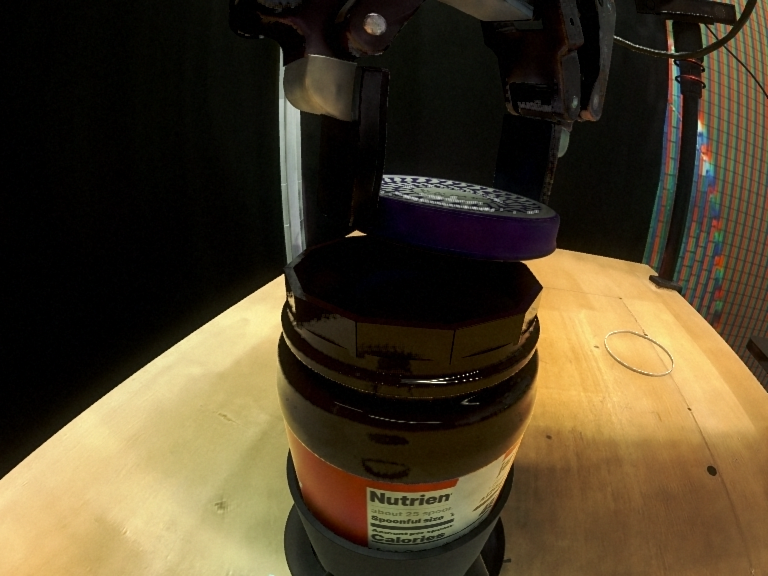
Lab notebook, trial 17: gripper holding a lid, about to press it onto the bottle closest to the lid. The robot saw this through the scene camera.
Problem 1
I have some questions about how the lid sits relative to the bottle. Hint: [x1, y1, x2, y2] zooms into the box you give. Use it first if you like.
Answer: [190, 50, 640, 500]
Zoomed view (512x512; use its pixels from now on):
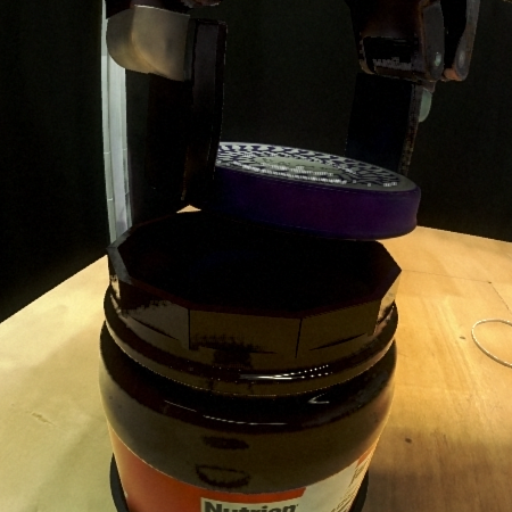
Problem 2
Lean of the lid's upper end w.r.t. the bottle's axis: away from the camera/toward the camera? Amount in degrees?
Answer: toward, 1°
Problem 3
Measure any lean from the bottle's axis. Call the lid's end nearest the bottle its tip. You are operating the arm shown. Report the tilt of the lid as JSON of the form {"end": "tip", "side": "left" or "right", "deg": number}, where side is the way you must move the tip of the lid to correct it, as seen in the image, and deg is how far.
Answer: {"end": "tip", "side": "right", "deg": 4}
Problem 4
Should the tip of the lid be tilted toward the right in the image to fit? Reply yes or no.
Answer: yes
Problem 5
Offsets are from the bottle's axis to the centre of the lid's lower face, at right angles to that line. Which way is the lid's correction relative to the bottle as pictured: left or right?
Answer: Left
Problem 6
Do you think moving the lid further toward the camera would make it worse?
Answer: No
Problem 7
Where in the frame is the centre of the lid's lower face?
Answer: (293, 195)
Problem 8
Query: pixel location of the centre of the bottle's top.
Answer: (254, 244)
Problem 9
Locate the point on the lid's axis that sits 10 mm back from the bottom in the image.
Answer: (299, 159)
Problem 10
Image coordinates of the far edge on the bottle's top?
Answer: (262, 208)
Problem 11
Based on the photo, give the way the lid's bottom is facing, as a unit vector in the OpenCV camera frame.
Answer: [-0.10, 0.90, 0.43]
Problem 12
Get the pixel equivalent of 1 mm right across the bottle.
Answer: 4.8
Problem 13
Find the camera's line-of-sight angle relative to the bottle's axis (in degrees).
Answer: 71°
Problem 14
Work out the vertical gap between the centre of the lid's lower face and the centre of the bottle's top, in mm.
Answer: 5.1 mm
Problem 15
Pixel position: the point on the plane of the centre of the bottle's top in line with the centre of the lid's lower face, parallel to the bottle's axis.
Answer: (292, 213)
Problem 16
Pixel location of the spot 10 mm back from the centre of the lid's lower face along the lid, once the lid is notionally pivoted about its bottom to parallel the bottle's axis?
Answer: (296, 158)
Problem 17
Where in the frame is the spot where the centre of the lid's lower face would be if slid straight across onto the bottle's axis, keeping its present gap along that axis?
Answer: (256, 220)
